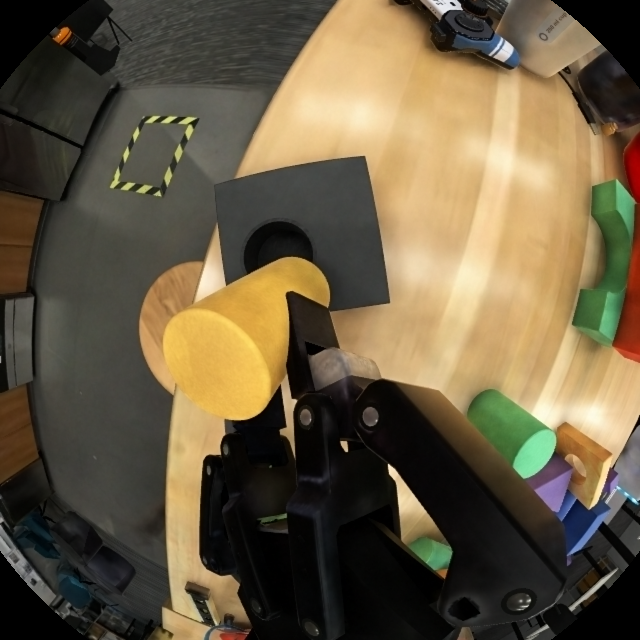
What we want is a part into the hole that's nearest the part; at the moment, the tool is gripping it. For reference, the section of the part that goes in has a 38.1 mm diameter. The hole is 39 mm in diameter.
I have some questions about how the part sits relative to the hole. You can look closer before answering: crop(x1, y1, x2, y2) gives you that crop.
crop(160, 190, 420, 450)
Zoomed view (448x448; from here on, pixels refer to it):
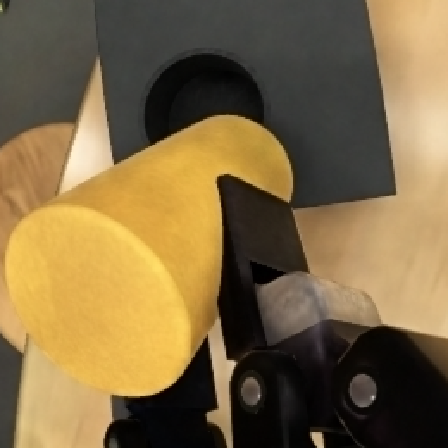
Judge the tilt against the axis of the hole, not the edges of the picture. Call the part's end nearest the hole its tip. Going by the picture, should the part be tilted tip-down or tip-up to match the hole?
tip-down
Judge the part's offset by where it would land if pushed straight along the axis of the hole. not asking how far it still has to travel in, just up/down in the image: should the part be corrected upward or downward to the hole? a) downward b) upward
b
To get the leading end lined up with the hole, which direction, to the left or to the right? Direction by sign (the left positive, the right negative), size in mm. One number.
10.4
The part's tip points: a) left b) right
b
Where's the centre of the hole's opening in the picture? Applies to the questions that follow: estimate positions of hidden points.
[202, 113]
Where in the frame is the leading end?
[231, 177]
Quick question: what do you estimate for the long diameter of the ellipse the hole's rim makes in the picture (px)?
123
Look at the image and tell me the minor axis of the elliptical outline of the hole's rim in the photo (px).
117
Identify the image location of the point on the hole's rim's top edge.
[202, 53]
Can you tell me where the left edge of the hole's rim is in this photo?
[143, 116]
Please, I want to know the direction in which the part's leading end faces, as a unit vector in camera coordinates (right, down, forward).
[0.24, -0.38, 0.89]
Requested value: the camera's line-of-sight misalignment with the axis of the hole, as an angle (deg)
13
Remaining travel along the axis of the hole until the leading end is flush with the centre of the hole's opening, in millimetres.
Unclear from nearly end-on: probably 0 to 14 mm. A look from the side would settle it.
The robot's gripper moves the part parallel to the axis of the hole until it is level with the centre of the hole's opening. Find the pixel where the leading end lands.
[234, 176]
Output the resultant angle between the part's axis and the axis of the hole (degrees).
18
